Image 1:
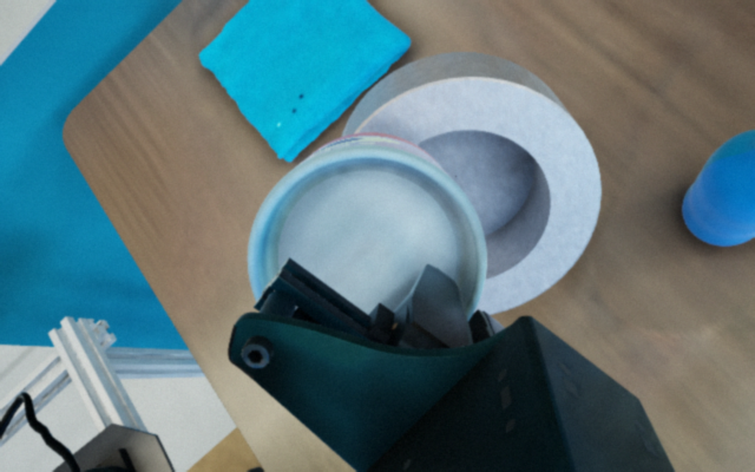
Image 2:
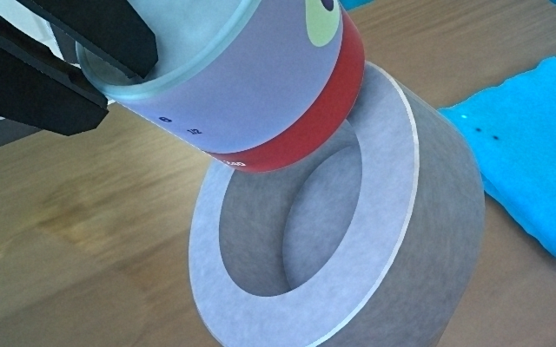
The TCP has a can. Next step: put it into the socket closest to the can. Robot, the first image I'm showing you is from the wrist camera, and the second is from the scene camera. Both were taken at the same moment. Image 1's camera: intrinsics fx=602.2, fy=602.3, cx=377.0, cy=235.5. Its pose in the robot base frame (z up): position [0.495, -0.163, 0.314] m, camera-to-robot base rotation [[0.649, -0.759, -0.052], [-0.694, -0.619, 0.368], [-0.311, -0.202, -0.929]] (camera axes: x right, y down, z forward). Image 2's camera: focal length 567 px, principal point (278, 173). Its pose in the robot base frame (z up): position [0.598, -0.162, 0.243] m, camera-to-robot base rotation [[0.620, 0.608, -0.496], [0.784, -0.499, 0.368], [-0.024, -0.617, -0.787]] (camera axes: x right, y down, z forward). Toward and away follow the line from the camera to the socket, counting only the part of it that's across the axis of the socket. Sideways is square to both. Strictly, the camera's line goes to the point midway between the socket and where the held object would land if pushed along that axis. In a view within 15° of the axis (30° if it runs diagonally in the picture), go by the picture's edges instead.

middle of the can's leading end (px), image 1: (370, 220)
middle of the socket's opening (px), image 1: (463, 212)
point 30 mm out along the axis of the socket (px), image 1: (471, 253)
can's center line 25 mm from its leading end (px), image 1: (369, 238)
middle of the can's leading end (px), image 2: (277, 84)
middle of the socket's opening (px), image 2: (282, 196)
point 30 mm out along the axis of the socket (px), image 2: (210, 163)
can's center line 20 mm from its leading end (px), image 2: (243, 53)
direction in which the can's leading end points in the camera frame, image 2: [0.51, 0.36, 0.78]
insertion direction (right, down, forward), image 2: [0.71, 0.35, 0.61]
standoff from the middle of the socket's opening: 13.1 mm
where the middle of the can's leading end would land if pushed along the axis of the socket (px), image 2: (304, 101)
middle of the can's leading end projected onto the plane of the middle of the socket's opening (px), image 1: (371, 203)
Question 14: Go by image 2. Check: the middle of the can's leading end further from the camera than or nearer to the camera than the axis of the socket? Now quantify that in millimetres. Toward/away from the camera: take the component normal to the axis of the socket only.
14.8 mm further
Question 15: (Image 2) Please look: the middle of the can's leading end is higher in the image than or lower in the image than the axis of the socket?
higher
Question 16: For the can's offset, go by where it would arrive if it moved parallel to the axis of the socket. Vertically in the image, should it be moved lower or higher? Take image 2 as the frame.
Lower
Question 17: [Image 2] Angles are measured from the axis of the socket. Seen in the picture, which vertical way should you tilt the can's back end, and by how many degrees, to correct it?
Down, 6°
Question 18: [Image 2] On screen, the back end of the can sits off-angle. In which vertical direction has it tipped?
Up
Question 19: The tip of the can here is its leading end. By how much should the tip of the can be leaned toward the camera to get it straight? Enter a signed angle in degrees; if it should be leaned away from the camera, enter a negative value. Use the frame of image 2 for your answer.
14°
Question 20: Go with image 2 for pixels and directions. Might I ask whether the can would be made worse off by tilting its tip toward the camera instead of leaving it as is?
No
